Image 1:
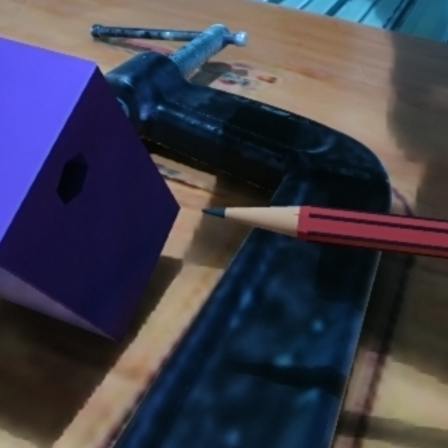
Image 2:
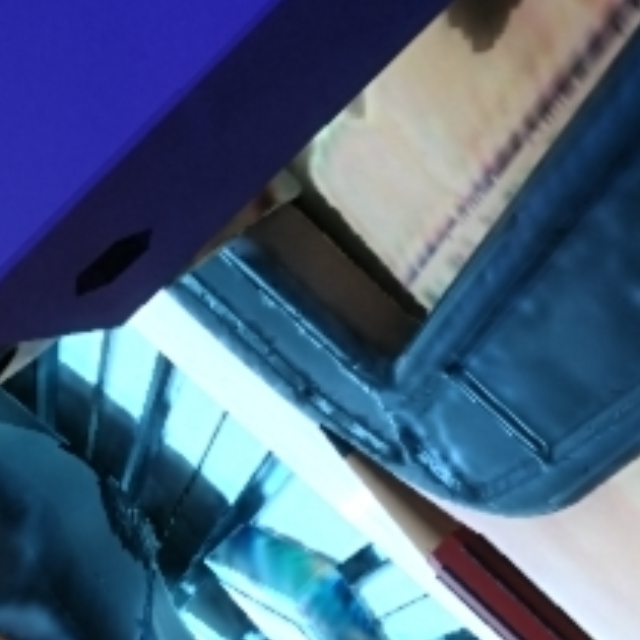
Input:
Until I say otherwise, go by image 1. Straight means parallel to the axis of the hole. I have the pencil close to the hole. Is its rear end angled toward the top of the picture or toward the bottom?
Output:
Top
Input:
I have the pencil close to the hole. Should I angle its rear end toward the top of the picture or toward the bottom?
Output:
Bottom
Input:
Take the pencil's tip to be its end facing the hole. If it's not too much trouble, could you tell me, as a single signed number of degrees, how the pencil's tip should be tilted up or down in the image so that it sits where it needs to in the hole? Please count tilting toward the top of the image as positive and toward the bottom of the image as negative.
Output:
+10°
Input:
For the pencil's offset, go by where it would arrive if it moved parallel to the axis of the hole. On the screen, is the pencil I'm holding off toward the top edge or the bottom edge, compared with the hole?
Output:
top
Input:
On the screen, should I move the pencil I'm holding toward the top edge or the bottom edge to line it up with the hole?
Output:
bottom
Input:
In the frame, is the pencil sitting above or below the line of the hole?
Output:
Above
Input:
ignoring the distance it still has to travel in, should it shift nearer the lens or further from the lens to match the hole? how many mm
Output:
nearer the lens, 3.4 mm
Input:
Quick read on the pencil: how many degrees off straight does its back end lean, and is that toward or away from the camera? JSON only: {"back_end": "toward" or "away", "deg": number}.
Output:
{"back_end": "away", "deg": 6}
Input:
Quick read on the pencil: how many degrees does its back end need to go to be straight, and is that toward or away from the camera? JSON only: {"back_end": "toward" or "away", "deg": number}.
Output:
{"back_end": "toward", "deg": 6}
